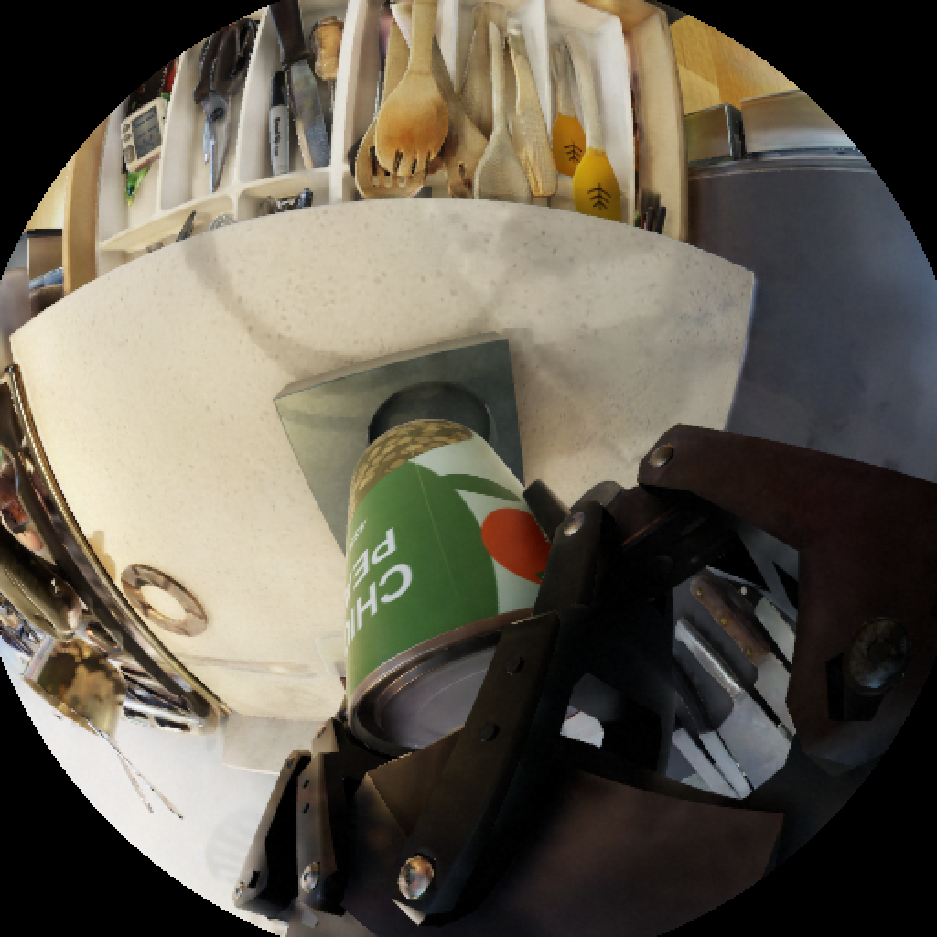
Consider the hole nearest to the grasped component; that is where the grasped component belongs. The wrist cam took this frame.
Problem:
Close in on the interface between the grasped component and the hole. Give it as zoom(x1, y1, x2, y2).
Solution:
zoom(200, 310, 630, 740)
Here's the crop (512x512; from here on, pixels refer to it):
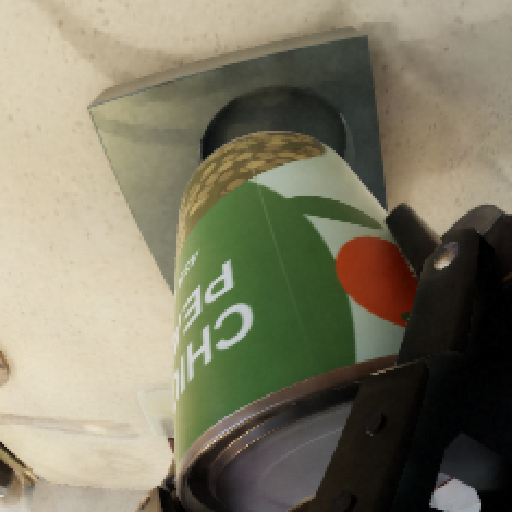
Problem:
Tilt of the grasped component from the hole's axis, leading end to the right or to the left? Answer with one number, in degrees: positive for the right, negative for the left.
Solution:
-4
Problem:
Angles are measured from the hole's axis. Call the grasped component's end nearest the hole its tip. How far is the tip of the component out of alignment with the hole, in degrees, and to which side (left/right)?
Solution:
4 degrees, left
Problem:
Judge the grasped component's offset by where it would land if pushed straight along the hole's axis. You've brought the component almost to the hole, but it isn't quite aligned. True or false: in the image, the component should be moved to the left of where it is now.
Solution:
False
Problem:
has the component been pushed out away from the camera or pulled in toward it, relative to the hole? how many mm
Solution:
pushed out away from the camera, 6 mm
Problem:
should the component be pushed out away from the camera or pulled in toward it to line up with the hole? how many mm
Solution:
pulled in toward the camera, 6 mm
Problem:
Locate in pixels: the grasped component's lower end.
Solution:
(271, 217)
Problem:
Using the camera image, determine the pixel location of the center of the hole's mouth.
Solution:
(277, 162)
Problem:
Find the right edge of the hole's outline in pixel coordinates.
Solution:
(354, 148)
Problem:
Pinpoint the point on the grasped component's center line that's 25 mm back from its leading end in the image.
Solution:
(282, 251)
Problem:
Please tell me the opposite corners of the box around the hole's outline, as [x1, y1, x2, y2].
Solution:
[198, 85, 353, 227]
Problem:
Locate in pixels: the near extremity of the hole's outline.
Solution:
(264, 87)
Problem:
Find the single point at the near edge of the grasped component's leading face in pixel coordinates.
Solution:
(254, 132)
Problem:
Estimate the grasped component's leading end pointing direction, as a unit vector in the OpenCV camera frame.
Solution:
[-0.26, -0.43, 0.86]
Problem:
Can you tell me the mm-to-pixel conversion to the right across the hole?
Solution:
2.1
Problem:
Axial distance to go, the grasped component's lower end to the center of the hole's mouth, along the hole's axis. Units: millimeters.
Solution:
37 mm
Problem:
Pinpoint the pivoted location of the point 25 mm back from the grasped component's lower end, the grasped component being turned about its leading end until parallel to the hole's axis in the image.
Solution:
(277, 255)
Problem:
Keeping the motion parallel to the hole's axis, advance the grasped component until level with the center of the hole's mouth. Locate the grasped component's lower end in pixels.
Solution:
(265, 176)
